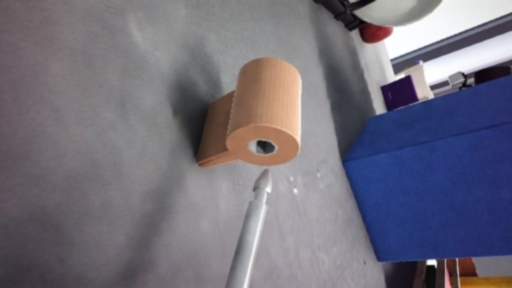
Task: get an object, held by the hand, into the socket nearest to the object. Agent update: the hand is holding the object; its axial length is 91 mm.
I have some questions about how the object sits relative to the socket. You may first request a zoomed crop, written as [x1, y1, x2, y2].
[210, 120, 360, 270]
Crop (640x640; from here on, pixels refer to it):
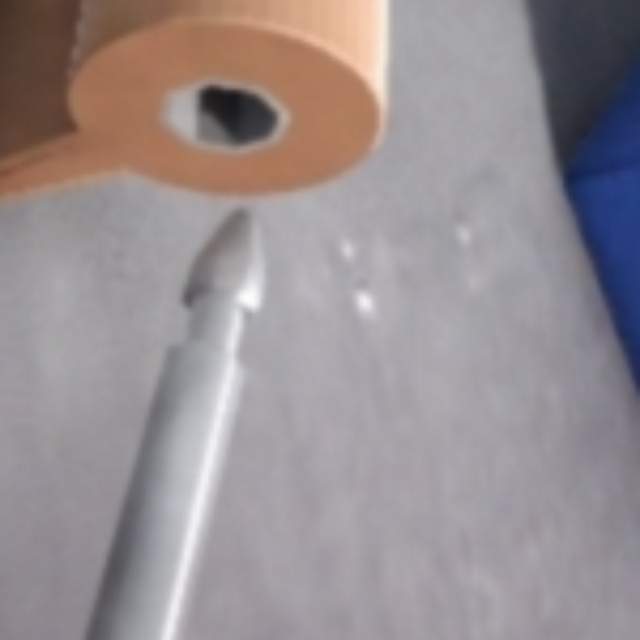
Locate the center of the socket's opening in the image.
(224, 117)
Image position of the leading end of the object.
(242, 216)
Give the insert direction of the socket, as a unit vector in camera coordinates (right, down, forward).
[0.10, -0.83, 0.55]
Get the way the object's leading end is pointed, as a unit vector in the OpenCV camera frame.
[0.22, -0.70, 0.68]
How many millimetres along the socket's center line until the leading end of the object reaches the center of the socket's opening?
10.0 mm
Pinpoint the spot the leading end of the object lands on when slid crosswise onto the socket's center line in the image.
(215, 204)
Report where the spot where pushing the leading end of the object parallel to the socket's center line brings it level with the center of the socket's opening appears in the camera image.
(250, 129)
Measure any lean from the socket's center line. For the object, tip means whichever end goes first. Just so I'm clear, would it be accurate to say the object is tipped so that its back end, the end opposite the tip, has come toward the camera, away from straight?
Yes
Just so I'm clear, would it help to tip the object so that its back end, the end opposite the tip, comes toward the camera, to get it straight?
No
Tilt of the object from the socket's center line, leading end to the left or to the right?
Right
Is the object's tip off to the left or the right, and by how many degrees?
The right, 8°
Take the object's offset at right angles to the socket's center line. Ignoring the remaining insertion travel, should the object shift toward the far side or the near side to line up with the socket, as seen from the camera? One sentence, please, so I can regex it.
It should shift toward the near side.
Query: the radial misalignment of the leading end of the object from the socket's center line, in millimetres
3.2 mm
